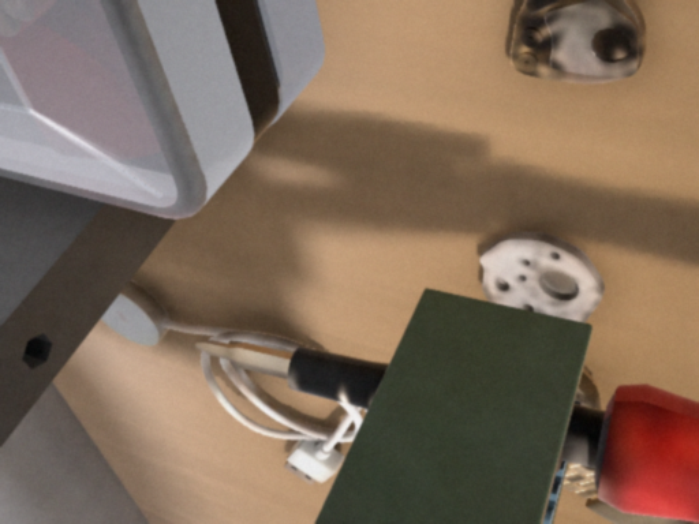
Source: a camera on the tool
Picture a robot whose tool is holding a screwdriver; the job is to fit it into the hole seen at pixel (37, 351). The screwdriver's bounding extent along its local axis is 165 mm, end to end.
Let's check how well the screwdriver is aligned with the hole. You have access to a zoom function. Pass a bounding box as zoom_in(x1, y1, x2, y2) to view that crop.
zoom_in(10, 104, 430, 524)
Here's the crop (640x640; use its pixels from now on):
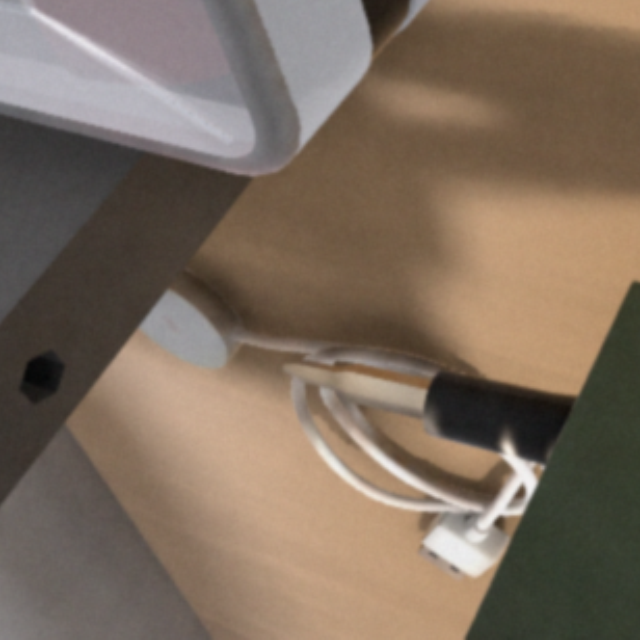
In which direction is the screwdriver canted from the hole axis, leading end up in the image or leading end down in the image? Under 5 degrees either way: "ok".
ok
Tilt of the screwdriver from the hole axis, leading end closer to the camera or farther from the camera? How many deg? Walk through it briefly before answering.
If it were straight, the screwdriver would be seen about 54° from end-on
It's seen about 60° from end-on
Its rear end leans 60 - 54 = 6° farther from the camera, so its leading end points closer to the camera
So: Closer, 6 degrees
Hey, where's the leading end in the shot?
(285, 366)
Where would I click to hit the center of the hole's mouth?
(42, 377)
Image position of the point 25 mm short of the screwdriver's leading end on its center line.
(495, 416)
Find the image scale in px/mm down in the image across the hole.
8.5
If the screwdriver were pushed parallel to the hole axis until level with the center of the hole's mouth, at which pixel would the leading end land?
(69, 302)
